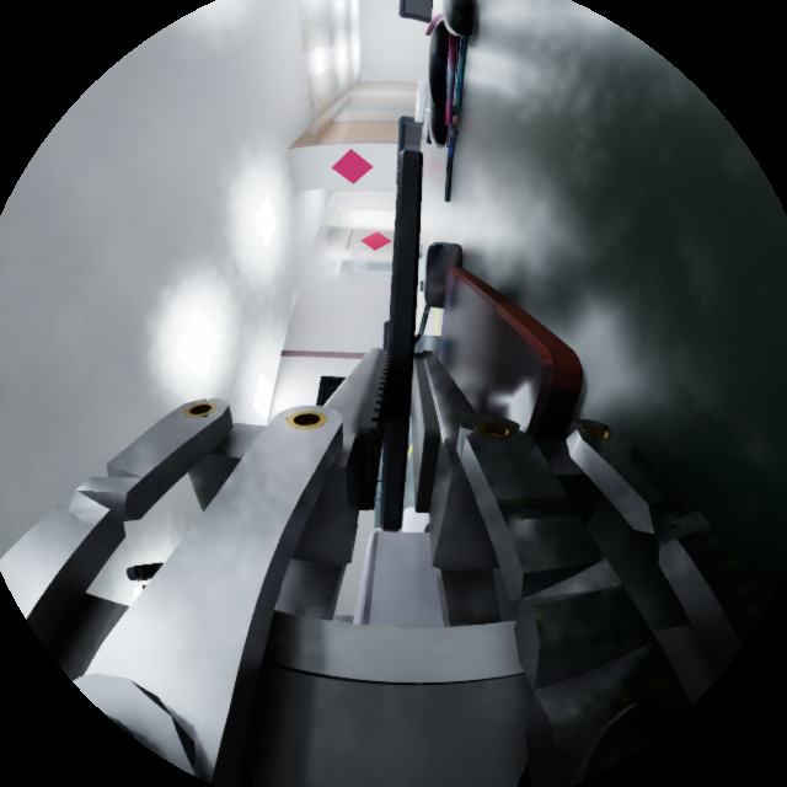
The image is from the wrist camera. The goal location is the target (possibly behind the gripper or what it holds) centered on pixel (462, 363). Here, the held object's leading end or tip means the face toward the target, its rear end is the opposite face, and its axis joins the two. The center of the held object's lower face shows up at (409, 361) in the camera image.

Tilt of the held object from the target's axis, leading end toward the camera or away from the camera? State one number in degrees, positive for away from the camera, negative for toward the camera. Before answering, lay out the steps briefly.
If it were straight, the held object would be seen about 87° from end-on
It's seen about 88° from end-on
Its rear end leans 88 - 87 = 1° away from the camera, so its leading end points toward the camera
Answer: -1
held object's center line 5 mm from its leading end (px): (399, 360)
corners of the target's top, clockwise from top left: (447, 266), (554, 364), (476, 550), (437, 363)
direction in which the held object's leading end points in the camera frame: [1.00, 0.06, -0.01]
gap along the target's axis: 28.6 mm
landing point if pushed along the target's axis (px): (464, 364)
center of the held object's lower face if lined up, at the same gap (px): (408, 359)
